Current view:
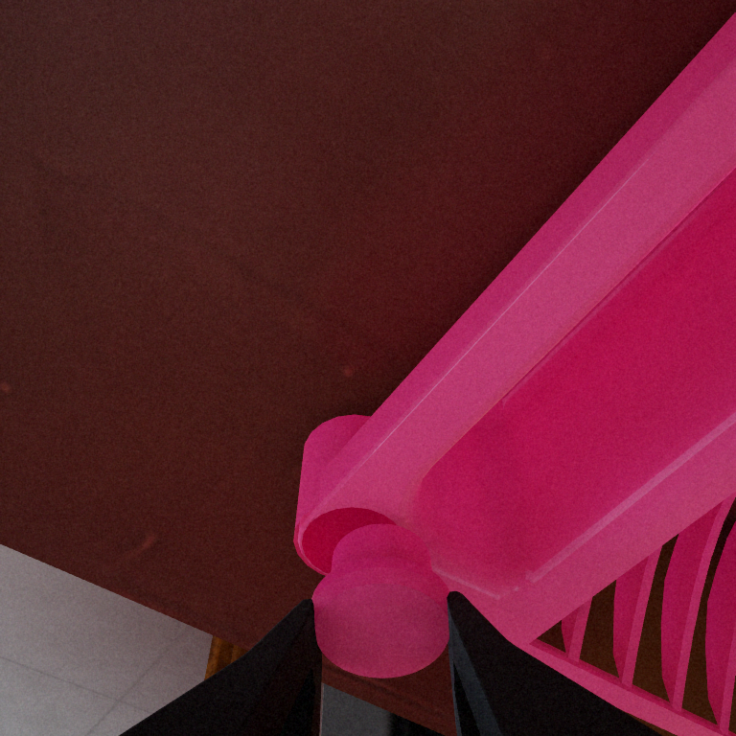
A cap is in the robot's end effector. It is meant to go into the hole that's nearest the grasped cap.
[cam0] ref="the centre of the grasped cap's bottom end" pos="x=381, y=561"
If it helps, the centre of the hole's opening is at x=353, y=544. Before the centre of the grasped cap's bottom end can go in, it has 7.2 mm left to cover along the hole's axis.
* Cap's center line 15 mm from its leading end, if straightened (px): x=382, y=618
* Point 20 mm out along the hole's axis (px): x=351, y=616
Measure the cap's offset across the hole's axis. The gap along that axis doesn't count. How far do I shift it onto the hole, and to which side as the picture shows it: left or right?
6.5 mm to the left
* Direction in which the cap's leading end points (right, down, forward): [0.01, -0.49, 0.87]
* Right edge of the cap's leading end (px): x=430, y=562
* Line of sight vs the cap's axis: 43.6°
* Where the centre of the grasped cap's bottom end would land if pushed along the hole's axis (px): x=381, y=537
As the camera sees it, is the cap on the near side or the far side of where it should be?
the near side
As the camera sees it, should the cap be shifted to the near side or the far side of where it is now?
the far side
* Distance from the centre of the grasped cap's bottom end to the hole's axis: 6.9 mm
